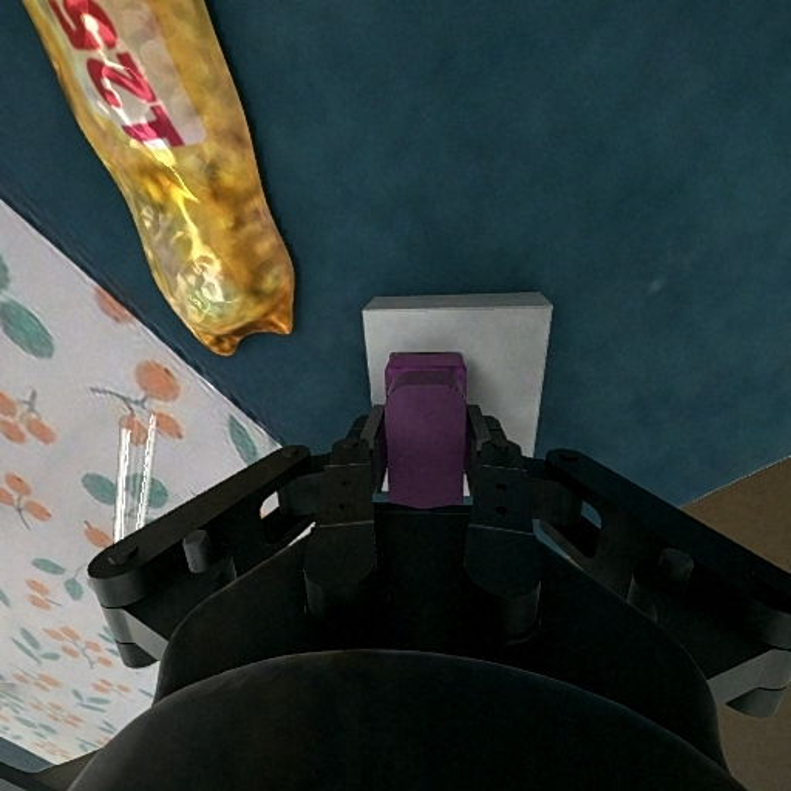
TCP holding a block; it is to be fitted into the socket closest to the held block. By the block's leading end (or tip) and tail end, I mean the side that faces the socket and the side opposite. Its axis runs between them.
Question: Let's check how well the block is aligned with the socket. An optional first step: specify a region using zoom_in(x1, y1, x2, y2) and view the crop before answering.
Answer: zoom_in(330, 270, 560, 500)
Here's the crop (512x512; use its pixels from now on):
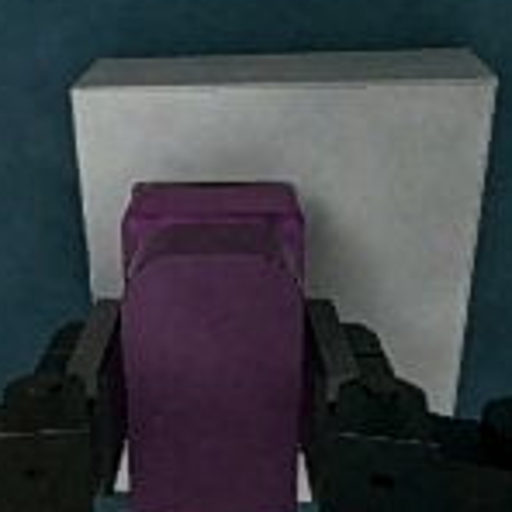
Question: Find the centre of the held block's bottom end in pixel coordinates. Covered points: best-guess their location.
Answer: [213, 336]
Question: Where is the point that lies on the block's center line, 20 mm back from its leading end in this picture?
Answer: [212, 380]
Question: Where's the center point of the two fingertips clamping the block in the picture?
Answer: [213, 356]
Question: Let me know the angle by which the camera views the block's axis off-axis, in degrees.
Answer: 24
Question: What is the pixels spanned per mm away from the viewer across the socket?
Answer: 4.1
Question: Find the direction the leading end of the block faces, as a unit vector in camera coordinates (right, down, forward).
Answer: [0.08, -0.33, 0.94]
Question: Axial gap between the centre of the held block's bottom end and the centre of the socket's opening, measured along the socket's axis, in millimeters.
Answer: 5.2 mm
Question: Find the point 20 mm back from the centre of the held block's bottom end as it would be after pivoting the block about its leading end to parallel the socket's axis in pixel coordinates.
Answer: [204, 392]
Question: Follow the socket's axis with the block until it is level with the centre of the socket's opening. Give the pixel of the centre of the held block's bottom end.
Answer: [215, 323]
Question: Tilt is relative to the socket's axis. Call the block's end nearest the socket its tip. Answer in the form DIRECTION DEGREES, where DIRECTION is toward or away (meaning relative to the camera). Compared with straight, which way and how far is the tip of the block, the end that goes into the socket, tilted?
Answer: away 8
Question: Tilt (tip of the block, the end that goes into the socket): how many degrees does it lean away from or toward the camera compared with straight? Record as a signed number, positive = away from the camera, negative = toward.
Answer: 8°
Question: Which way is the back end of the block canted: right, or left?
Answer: It's canted right.
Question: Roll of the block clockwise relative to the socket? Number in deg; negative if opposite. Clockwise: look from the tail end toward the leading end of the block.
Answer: 1
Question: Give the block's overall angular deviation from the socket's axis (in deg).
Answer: 9
